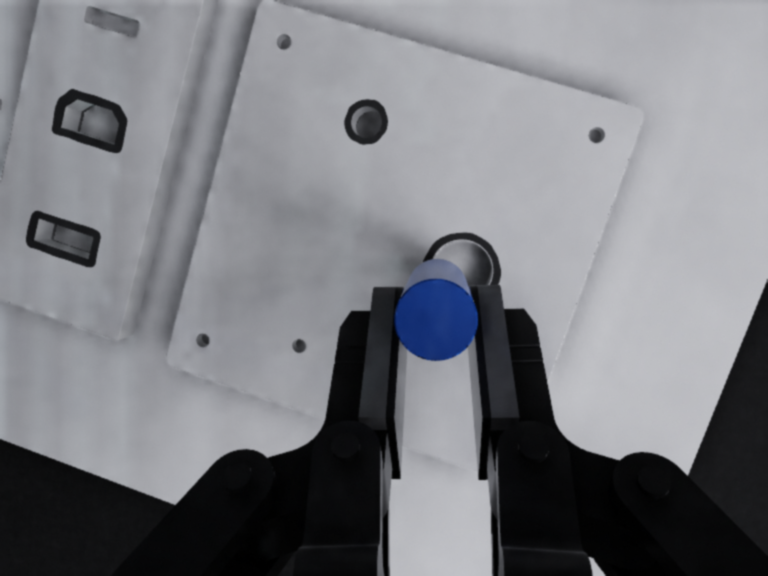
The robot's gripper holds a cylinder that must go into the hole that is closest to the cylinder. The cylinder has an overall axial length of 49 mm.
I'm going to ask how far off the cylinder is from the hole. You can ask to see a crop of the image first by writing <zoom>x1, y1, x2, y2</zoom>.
<zoom>390, 180, 560, 350</zoom>
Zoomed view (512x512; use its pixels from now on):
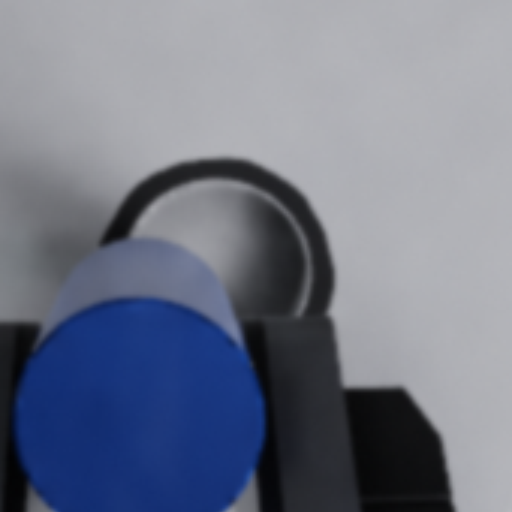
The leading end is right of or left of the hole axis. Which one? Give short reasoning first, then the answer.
Leading end at (142, 326), hole at (215, 272)
Gap along the axis ≈ 9.0 mm
Pushed straight in, it lands at (147, 316)
Its miss has a component of 67.4 px left
Scale that way ≈ 10.73 px/mm
Offset = 67.4 / 10.73 = 6.3 mm
Answer: Left
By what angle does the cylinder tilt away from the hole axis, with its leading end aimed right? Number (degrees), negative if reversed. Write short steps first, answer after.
Leading end at (142, 326)
30 mm back along its center line: (139, 377)
If it were straight, that would be at (121, 369)
The difference has a component of 18.9 px right
At about 13.63 px/mm, that's 18.9 / 13.63 = 1.4 mm
Its back end leans asin(1.4 / 30) = 3° that way, so its leading end points left
Answer: -3
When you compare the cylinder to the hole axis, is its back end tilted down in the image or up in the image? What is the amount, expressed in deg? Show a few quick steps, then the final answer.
Leading end at (142, 326)
30 mm back along its center line: (139, 377)
If it were straight, that would be at (121, 369)
The difference has a component of 7.7 px down in the image
At about 13.49 px/mm, that's 7.7 / 13.49 = 0.6 mm
Its back end leans asin(0.6 / 30) = 1° that way, so its leading end points up in the image
Answer: Down, 1°
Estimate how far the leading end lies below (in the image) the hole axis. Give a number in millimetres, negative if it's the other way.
4.2
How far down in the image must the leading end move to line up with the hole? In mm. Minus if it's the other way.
-4.2
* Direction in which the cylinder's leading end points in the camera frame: [0.09, -0.12, 0.99]
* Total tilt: 3°
